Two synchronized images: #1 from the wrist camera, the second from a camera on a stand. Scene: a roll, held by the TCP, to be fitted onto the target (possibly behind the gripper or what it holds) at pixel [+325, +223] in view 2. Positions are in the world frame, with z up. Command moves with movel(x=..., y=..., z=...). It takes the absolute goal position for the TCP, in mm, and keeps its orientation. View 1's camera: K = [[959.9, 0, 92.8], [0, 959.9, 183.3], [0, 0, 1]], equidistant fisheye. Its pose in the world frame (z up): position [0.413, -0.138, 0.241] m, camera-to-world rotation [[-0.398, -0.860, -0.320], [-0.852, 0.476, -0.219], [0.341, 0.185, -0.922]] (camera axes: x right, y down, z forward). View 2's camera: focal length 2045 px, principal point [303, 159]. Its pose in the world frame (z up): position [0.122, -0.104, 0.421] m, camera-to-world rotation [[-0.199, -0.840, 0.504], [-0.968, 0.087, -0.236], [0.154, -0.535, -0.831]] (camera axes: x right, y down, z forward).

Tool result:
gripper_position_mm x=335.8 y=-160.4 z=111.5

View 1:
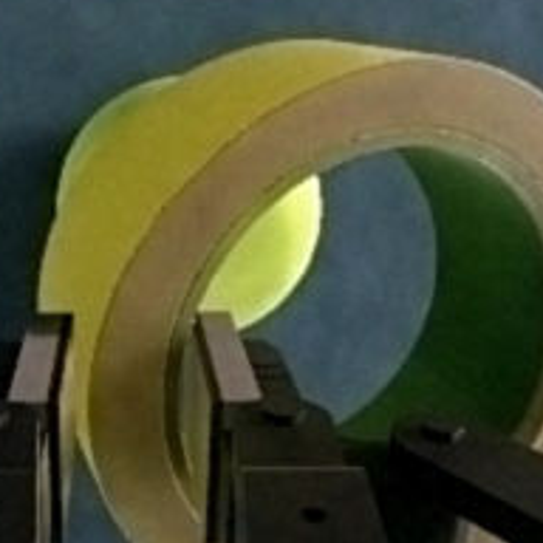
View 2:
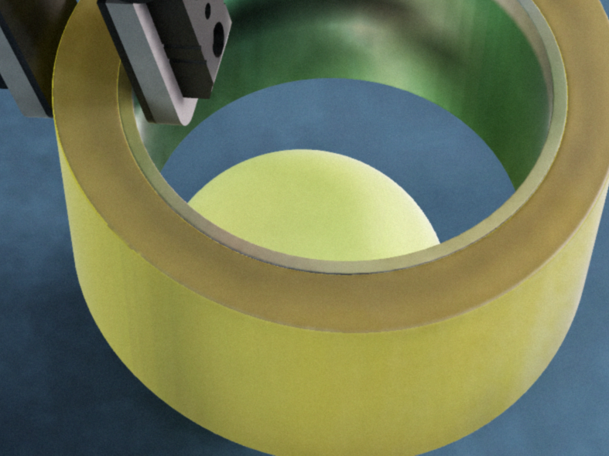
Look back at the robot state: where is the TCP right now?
x=335.8 y=-160.4 z=111.5
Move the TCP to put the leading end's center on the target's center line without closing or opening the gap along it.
movel(x=343.5, y=-161.8, z=111.5)
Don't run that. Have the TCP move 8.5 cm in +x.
movel(x=420.8, y=-160.4, z=111.5)
